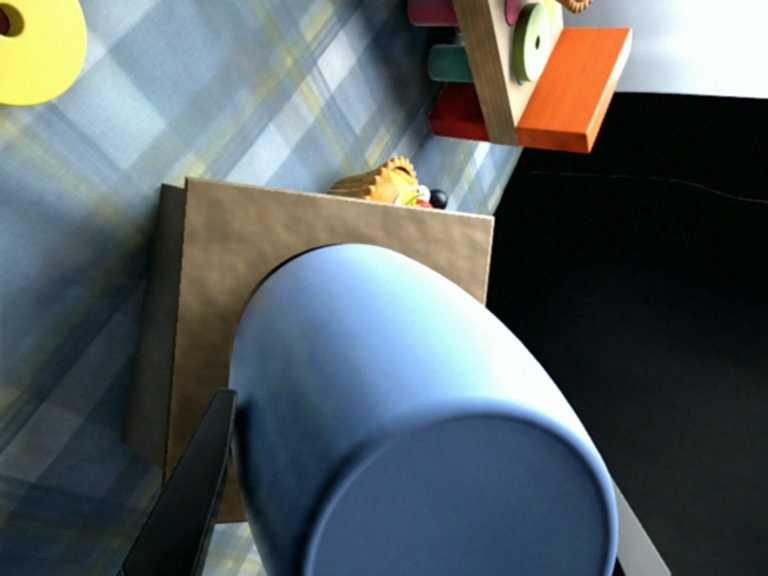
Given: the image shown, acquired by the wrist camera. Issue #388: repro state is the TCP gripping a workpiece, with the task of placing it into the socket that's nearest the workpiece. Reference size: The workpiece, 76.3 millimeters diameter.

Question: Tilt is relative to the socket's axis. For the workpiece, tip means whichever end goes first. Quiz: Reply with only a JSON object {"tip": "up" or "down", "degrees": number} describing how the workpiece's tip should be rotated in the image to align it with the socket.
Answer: {"tip": "down", "degrees": 4}

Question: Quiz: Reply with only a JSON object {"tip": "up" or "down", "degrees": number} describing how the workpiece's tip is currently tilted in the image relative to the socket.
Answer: {"tip": "up", "degrees": 4}

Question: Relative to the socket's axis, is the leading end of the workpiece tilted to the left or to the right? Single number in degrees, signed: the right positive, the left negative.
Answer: +6

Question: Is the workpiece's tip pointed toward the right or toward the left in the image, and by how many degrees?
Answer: Toward the right, 6°

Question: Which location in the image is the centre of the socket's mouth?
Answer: (343, 354)

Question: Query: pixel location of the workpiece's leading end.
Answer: (351, 359)

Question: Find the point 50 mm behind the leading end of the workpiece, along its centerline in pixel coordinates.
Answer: (384, 416)

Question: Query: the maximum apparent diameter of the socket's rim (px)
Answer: 223 px

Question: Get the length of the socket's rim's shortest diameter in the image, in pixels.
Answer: 209 px

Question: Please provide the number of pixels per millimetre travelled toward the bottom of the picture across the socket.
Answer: 2.8

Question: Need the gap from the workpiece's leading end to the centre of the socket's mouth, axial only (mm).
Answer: 10.4 mm

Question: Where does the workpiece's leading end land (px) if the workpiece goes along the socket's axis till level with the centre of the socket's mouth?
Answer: (343, 353)

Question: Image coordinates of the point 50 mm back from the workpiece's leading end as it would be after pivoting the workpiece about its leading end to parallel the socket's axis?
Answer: (405, 400)

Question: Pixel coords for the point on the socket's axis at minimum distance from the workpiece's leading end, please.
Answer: (351, 360)
